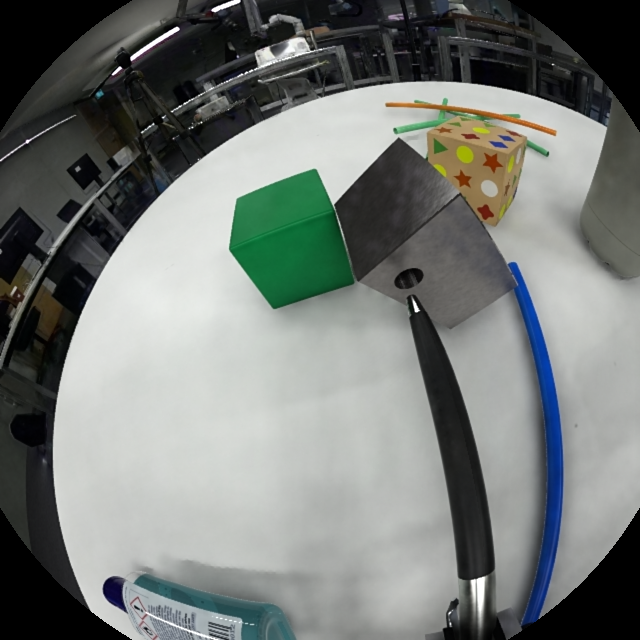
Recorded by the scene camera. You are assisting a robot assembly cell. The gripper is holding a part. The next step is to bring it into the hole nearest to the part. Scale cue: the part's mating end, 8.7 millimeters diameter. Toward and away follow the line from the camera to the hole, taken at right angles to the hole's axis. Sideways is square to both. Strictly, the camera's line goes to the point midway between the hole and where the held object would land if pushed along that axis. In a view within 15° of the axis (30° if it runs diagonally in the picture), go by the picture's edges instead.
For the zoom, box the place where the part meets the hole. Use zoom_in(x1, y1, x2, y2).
zoom_in(350, 260, 530, 440)
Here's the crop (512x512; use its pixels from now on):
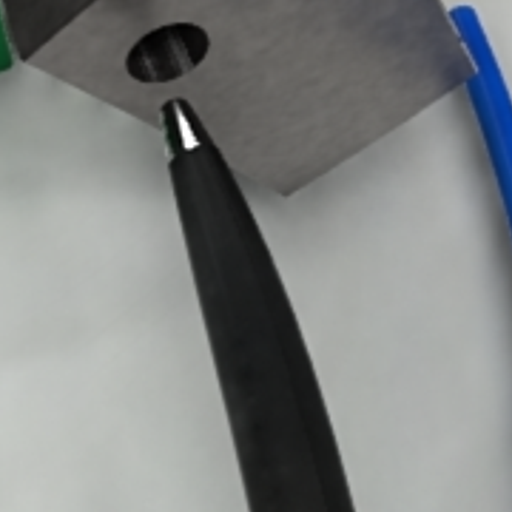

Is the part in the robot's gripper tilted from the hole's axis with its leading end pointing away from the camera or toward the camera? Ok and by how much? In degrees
1° away
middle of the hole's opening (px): (168, 54)
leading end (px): (172, 105)
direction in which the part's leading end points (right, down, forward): [-0.11, -0.82, 0.56]
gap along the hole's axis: 6.8 mm
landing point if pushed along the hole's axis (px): (153, 56)
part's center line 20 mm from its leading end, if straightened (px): (236, 278)
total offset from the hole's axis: 1.8 mm
